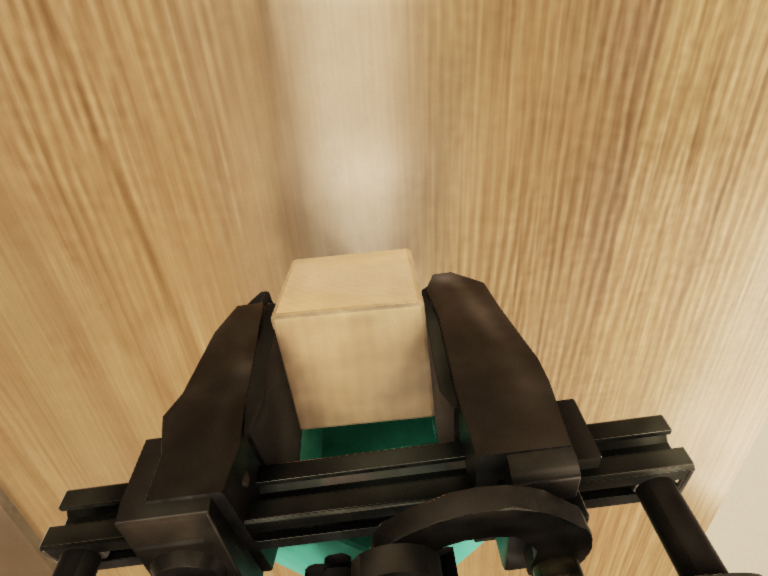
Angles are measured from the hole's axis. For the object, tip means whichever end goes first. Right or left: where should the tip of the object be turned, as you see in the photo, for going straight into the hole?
right
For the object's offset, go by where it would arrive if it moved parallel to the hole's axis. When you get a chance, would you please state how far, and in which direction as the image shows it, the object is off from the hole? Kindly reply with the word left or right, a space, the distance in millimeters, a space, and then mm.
right 2 mm
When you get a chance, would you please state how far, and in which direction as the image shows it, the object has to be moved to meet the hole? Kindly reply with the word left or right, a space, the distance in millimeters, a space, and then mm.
left 2 mm
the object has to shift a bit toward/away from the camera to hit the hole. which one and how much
toward, 1 mm
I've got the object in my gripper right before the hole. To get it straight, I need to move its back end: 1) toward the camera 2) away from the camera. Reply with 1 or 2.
1
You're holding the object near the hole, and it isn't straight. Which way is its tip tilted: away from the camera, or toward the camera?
toward
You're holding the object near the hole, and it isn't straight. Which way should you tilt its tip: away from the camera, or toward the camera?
away
